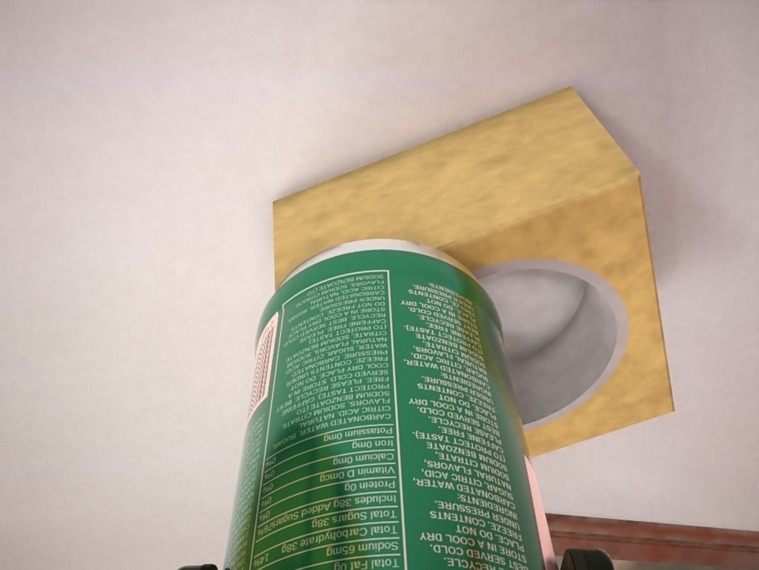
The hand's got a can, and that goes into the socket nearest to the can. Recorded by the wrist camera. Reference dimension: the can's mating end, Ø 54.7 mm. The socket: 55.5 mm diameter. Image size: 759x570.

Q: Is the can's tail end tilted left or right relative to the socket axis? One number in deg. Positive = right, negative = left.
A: -6.0
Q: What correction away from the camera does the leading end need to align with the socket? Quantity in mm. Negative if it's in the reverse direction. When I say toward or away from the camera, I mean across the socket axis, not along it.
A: 24.9
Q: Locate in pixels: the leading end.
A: x=379, y=326
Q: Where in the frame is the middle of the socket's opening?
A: x=508, y=357
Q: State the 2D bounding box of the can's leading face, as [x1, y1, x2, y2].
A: [265, 237, 491, 400]
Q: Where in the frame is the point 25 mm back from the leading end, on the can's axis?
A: x=382, y=412
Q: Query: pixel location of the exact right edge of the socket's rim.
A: x=617, y=326
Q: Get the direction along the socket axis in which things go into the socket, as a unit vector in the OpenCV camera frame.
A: [-0.13, -0.62, 0.77]
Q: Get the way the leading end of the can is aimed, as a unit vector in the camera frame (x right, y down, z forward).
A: [-0.03, -0.65, 0.76]
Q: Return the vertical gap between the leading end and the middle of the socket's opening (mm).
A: 3.2
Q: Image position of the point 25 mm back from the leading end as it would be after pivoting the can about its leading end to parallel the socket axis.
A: x=394, y=408
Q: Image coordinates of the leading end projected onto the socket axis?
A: x=512, y=366
